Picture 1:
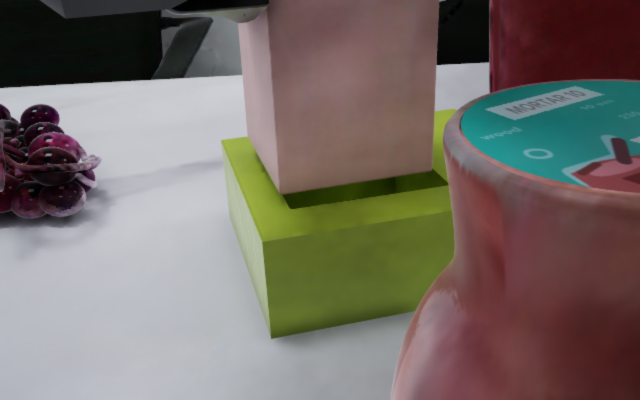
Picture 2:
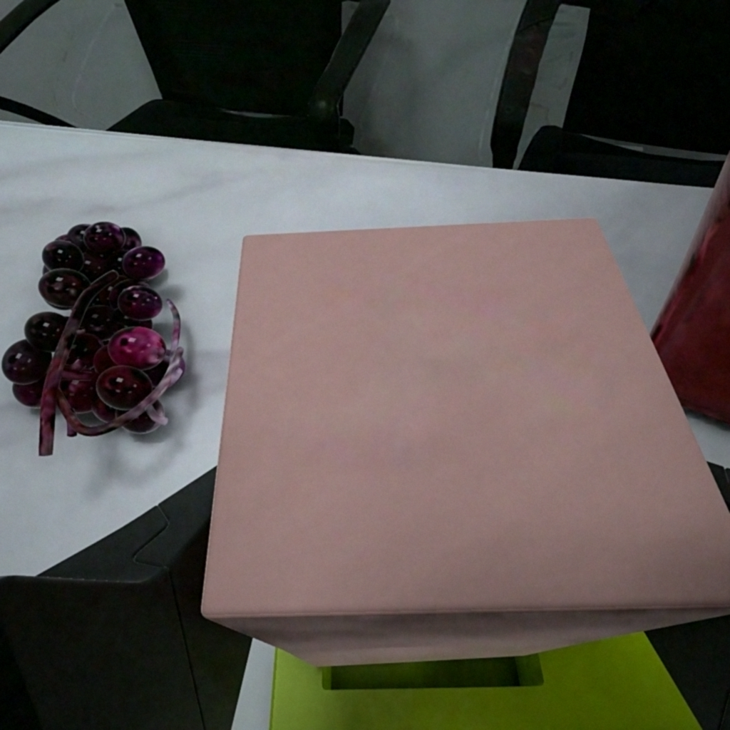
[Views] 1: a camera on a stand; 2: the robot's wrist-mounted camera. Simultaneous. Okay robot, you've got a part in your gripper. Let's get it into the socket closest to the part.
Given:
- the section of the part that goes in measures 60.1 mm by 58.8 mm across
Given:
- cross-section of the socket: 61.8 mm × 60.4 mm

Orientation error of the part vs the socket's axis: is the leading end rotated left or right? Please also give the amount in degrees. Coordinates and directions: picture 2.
0°

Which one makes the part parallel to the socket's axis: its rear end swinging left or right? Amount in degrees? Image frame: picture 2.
0°

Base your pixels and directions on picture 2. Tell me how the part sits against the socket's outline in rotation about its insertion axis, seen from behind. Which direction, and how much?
Counterclockwise, 2 degrees

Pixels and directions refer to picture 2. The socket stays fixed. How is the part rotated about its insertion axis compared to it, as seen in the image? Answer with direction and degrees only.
counterclockwise 2 degrees

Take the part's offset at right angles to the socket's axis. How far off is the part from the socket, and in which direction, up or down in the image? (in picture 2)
5.0 mm up

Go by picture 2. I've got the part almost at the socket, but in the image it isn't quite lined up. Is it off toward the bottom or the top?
top

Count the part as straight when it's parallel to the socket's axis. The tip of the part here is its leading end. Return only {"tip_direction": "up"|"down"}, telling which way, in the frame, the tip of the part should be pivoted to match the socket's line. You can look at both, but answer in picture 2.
{"tip_direction": "down"}

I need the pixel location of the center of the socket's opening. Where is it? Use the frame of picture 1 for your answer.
(348, 167)

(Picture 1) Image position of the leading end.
(334, 153)

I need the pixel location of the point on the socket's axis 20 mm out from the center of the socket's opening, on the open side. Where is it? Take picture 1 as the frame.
(346, 120)

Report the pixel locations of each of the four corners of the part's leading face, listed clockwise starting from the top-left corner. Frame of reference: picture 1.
(247, 136), (379, 118), (432, 171), (279, 196)

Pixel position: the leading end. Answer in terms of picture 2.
(408, 552)

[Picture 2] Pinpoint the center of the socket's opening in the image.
(422, 573)

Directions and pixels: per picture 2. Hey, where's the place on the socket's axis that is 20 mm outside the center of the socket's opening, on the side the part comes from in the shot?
(426, 554)

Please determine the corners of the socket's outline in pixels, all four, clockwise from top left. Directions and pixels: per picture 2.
(325, 484), (502, 478), (544, 685), (320, 692)

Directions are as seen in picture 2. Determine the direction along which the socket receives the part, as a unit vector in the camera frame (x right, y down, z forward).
[0.03, 0.60, 0.80]

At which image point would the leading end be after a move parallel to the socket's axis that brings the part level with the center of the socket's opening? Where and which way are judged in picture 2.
(407, 556)

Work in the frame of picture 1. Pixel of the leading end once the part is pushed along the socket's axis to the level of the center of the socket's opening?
(335, 164)

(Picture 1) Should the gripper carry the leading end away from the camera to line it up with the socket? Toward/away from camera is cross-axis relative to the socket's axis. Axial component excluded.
No

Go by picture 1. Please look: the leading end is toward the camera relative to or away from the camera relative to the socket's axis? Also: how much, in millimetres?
Away, 3.8 mm

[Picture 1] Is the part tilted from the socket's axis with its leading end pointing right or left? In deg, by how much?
Left, 1°
